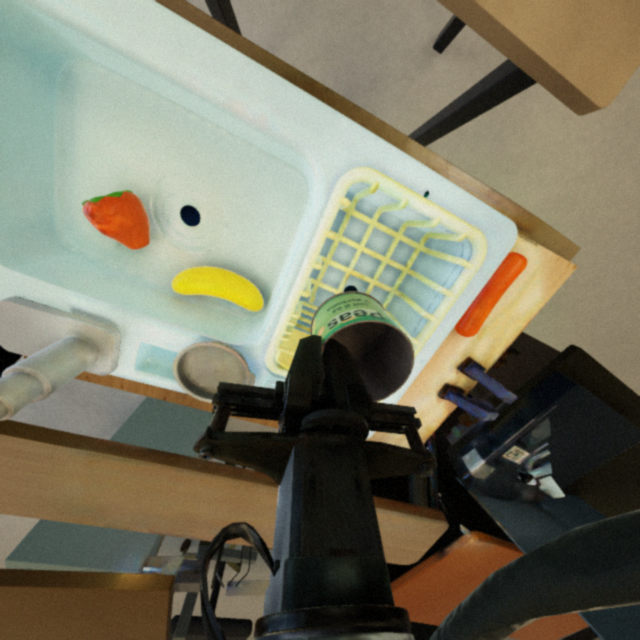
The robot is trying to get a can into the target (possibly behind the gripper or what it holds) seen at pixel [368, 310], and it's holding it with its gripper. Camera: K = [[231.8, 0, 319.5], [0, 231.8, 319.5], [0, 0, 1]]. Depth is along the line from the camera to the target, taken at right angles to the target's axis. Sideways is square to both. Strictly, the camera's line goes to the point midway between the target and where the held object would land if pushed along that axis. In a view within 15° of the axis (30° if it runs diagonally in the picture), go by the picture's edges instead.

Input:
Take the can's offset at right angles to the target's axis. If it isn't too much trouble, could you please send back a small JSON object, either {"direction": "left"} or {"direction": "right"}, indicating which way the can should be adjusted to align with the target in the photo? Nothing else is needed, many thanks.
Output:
{"direction": "right"}

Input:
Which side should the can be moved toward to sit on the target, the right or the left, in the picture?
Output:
right

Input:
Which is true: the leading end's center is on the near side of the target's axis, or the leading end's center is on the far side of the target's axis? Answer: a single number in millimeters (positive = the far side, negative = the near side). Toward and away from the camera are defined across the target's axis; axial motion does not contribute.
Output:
+5
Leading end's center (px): [349, 328]
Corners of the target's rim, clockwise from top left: [354, 170], [486, 245], [377, 401], [268, 366]
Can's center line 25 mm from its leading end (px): [355, 343]
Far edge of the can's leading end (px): [365, 357]
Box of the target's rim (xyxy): [268, 170, 486, 401]
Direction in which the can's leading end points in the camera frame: [-0.06, -0.40, 0.91]
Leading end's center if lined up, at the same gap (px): [369, 312]
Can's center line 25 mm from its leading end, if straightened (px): [355, 343]
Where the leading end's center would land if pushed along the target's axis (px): [348, 327]
